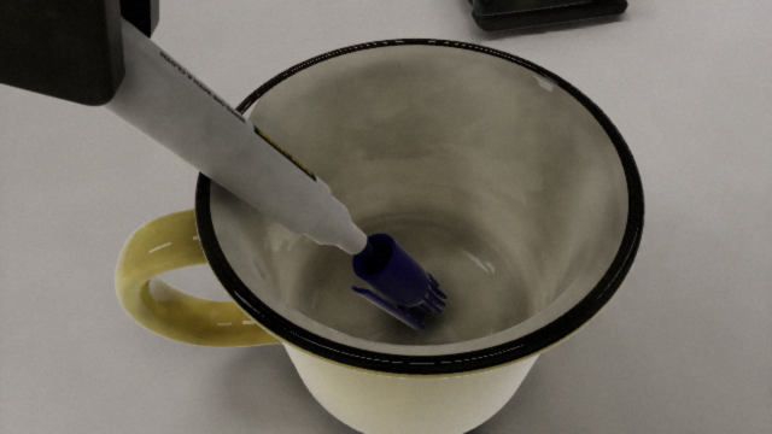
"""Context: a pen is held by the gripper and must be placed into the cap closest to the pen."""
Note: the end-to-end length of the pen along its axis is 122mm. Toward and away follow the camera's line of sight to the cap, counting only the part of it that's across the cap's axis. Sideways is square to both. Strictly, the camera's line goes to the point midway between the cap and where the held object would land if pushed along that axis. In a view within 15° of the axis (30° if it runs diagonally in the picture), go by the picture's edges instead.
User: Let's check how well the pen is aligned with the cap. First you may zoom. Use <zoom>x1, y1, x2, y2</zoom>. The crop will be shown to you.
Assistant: <zoom>300, 190, 430, 320</zoom>
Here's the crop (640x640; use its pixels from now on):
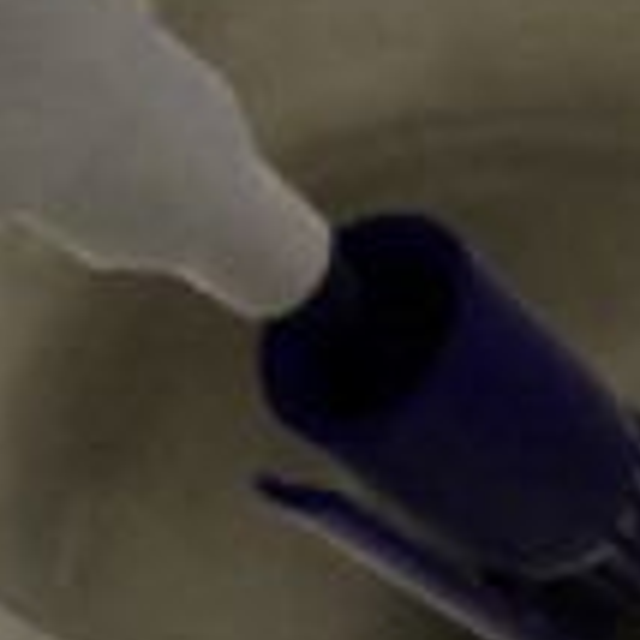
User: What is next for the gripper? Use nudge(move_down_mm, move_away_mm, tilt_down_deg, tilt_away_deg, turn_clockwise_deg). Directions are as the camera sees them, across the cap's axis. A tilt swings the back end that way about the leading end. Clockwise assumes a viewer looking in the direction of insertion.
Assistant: nudge(0.0, 0.0, -2, -1, 0)
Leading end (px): [354, 317]
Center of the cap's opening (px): [361, 322]
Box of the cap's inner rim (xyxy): [271, 227, 454, 422]
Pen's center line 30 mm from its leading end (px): [20, 70]
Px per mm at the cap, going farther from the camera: 11.9
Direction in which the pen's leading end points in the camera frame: [0.55, 0.48, 0.69]
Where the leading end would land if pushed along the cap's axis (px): [361, 323]
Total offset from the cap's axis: 0 mm
